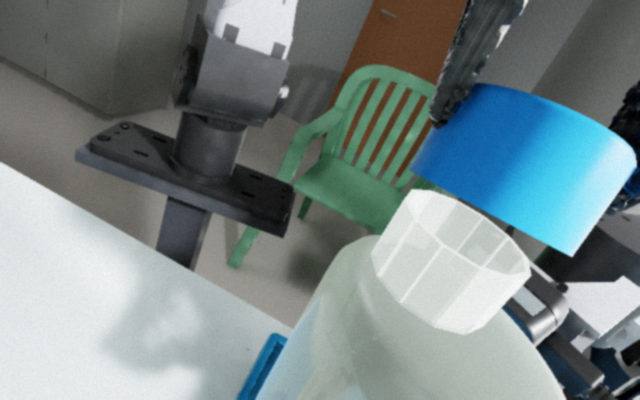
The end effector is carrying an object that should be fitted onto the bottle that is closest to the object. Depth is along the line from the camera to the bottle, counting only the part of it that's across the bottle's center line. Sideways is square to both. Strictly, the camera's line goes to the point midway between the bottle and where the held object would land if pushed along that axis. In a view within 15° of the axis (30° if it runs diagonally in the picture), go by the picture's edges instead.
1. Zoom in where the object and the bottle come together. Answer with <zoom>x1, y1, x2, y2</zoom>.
<zoom>370, 140, 630, 400</zoom>
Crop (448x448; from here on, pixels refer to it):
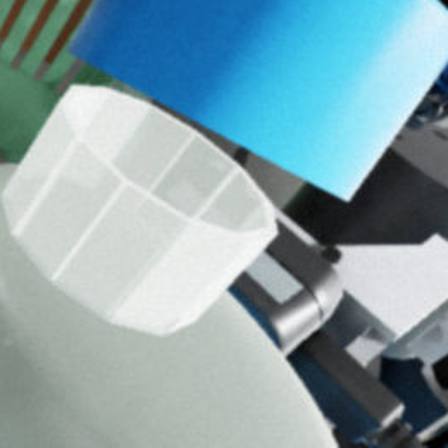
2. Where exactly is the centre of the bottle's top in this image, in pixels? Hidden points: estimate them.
(166, 152)
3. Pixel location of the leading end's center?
(194, 119)
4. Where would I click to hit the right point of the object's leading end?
(344, 199)
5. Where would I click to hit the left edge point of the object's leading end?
(68, 51)
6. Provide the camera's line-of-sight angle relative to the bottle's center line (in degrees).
70
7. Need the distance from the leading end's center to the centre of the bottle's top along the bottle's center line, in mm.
6.2
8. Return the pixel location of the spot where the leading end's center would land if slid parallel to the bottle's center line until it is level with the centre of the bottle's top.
(167, 154)
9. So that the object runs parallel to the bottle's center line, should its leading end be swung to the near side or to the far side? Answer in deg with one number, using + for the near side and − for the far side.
-16
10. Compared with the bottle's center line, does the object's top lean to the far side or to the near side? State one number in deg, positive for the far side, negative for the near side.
16
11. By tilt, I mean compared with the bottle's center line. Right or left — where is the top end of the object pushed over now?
It is pushed over to the left.
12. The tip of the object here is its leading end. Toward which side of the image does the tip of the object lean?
Right
